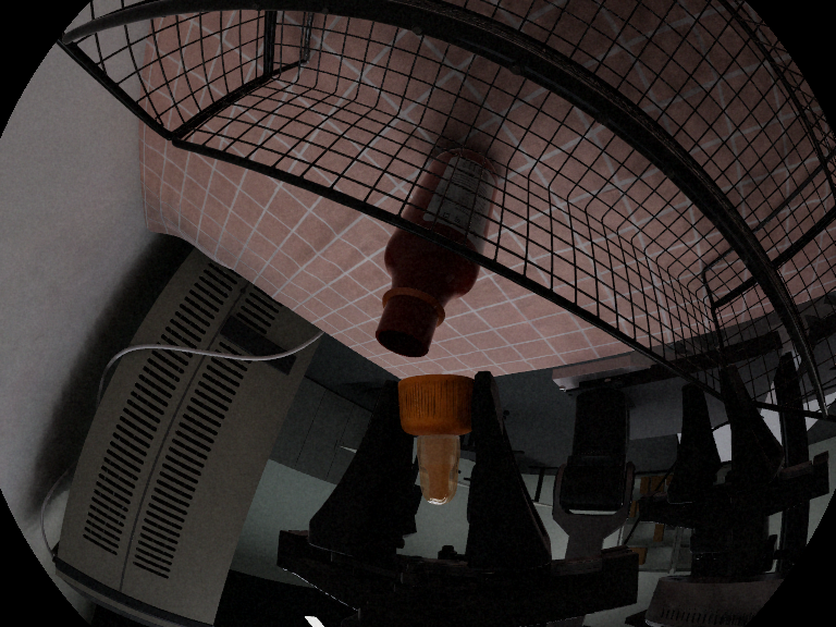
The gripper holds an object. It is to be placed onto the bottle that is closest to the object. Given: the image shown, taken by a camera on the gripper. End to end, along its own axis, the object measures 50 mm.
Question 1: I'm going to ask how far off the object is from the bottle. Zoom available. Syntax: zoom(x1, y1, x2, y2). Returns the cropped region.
zoom(290, 270, 600, 580)
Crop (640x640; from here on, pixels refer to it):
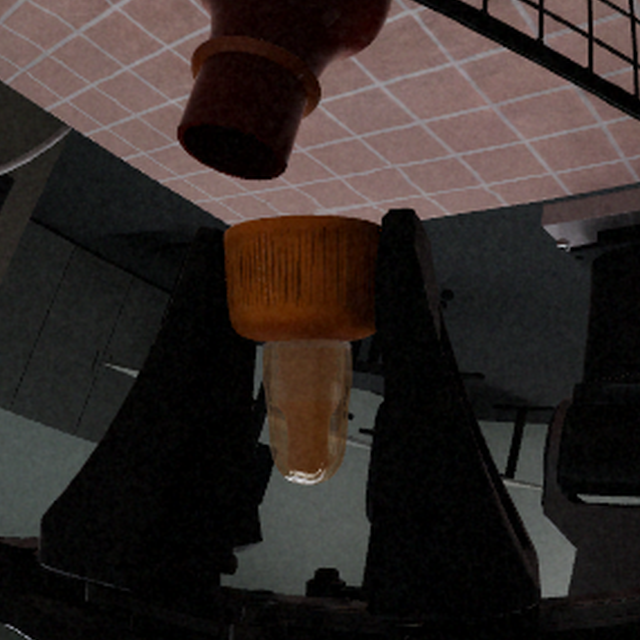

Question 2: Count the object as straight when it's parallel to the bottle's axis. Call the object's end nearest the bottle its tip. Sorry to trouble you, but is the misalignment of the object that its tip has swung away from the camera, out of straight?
No

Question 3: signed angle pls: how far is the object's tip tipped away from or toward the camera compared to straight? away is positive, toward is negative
-6°

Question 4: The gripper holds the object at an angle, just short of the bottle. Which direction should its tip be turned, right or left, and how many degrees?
Right, 16 degrees

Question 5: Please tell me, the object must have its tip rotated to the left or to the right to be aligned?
To the right.

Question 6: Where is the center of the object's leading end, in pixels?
(305, 234)

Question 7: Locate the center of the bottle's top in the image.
(230, 152)

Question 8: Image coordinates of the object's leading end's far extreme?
(292, 250)

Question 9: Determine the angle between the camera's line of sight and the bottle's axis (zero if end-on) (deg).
65

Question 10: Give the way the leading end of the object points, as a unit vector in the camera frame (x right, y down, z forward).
[0.01, -0.90, 0.43]

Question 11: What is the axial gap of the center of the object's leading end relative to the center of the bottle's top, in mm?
13

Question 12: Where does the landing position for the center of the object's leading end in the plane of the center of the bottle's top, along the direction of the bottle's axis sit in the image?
(320, 179)

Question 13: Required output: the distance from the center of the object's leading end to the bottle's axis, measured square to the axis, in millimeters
20

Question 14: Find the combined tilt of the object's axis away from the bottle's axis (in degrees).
17
